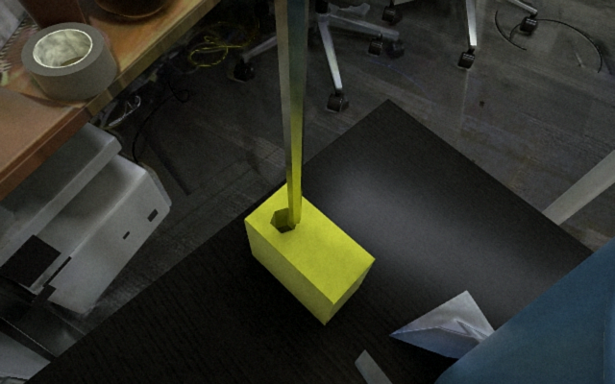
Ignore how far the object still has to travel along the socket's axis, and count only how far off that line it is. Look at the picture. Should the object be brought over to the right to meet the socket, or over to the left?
left

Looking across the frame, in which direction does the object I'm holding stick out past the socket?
To the right.

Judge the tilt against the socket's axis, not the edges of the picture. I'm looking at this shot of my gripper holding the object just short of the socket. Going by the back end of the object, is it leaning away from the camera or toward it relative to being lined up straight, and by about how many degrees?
Toward the camera, 7°

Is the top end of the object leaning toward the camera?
Yes

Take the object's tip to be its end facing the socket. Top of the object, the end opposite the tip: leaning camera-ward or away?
Camera-ward

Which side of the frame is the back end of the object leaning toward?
Left

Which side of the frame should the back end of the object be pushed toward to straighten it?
Right
